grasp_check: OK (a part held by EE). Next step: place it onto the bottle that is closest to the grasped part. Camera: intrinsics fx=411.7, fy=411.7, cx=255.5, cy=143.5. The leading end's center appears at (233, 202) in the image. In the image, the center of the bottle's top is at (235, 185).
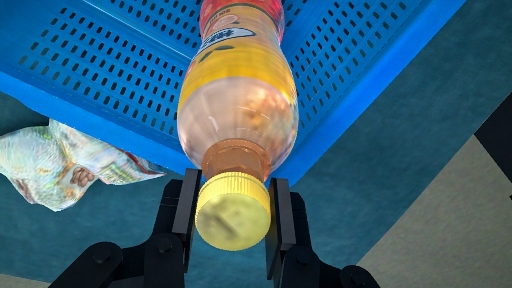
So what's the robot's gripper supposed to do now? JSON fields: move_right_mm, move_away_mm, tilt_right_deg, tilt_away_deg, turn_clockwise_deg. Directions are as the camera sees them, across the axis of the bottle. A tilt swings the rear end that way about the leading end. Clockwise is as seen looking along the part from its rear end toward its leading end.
{"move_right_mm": 0.6, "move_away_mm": -1.9, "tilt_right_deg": 0, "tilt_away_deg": 9, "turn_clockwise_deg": 0}
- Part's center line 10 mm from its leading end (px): (233, 217)
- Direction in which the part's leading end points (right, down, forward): [-0.04, -0.47, 0.88]
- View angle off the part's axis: 35.9 degrees
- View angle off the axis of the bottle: 42.5 degrees
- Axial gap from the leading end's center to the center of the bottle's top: 8 mm
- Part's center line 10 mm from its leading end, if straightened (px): (233, 220)
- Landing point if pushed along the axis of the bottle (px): (234, 189)
